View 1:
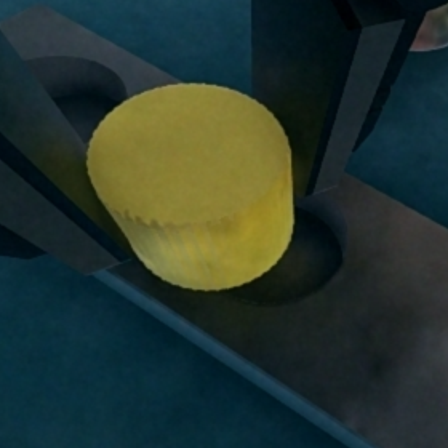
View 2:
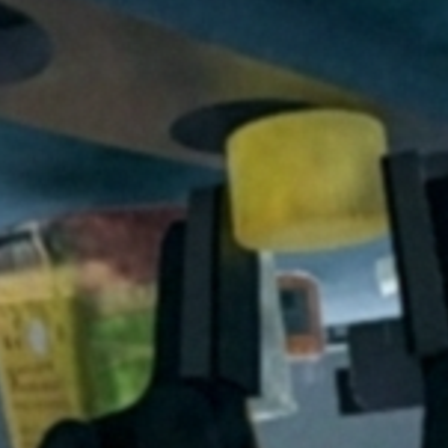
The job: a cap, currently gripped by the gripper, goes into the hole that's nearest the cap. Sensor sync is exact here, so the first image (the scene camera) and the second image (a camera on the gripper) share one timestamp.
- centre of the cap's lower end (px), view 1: (215, 222)
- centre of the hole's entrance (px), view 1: (270, 232)
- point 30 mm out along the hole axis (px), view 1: (256, 102)
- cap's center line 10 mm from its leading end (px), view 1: (204, 187)
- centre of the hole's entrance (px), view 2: (252, 130)
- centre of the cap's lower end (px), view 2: (305, 138)
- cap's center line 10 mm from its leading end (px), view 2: (311, 188)
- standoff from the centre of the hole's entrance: 1 mm
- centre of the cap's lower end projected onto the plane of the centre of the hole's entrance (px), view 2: (304, 131)
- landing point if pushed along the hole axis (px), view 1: (217, 226)
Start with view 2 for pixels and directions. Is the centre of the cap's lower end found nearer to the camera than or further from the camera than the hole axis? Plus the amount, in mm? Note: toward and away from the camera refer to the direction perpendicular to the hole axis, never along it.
3 mm further
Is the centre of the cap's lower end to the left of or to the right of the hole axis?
right
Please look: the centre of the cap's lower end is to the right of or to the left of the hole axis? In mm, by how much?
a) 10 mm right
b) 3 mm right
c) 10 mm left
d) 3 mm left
a
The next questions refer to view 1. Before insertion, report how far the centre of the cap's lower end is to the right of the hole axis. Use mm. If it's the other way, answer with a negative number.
-10
